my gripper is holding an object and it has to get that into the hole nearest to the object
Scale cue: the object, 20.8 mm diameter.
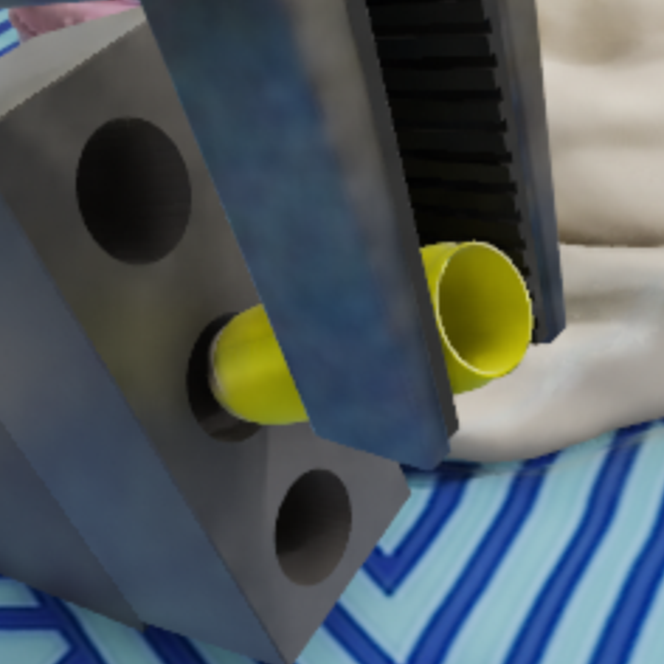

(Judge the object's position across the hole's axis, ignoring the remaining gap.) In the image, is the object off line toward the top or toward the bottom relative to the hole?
Toward the top

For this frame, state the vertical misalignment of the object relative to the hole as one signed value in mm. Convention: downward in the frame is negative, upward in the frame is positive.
+1.6 mm

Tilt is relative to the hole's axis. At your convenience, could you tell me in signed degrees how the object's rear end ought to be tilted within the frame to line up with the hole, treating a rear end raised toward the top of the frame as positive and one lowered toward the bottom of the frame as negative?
-10°

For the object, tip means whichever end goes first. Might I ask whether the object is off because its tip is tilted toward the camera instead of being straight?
No

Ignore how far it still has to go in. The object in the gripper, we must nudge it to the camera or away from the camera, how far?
Away from the camera, 1.2 mm.
